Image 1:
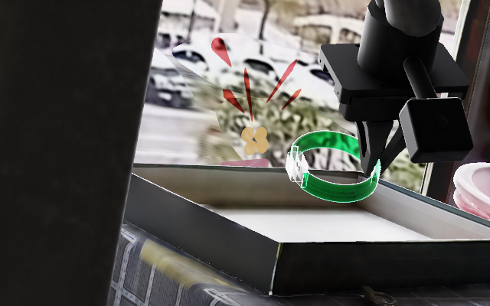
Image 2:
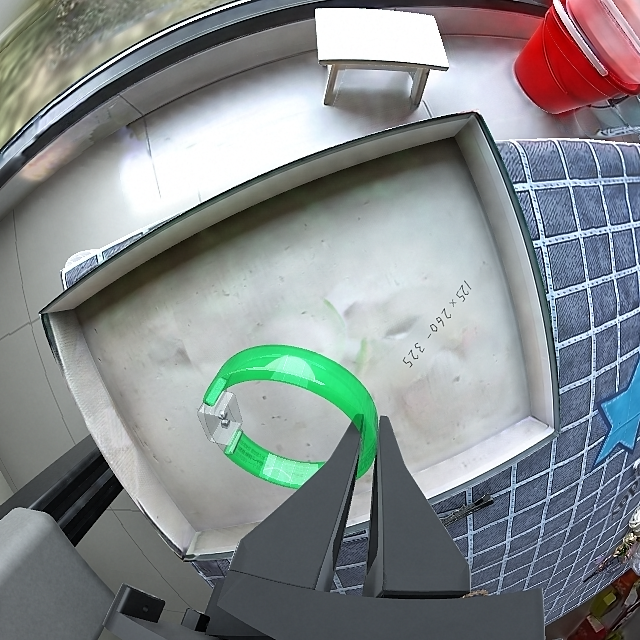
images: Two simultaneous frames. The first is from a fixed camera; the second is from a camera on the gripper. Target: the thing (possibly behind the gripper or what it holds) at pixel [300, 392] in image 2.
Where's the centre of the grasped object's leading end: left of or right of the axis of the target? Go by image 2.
left

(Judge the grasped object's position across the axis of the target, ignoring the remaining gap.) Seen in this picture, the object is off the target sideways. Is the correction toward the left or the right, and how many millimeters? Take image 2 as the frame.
Toward the right, 1.1 mm

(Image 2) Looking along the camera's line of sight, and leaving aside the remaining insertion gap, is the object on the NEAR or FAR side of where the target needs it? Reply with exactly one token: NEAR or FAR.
FAR

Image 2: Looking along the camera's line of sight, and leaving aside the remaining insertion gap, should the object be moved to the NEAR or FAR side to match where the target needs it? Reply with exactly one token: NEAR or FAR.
NEAR

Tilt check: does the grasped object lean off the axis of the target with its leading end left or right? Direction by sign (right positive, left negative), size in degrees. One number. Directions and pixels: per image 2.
6.2

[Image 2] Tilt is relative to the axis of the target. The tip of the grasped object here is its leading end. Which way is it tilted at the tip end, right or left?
right

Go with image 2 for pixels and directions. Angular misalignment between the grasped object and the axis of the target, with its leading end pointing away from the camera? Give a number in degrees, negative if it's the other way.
-24.7

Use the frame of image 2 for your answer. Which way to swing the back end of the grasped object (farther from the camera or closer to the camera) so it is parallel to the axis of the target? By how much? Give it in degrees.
closer, 24.7 degrees
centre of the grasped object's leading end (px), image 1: [332, 173]
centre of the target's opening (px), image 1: [327, 201]
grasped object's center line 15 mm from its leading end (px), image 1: [335, 157]
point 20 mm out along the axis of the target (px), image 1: [332, 177]
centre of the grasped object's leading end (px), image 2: [293, 417]
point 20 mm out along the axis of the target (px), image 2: [297, 409]
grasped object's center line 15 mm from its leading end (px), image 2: [284, 444]
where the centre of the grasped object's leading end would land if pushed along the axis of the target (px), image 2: [297, 395]
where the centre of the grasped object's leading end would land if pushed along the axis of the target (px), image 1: [326, 202]

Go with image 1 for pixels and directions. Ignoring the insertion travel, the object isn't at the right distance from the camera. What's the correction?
Move it farther from the camera.

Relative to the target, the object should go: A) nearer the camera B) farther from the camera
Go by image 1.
B
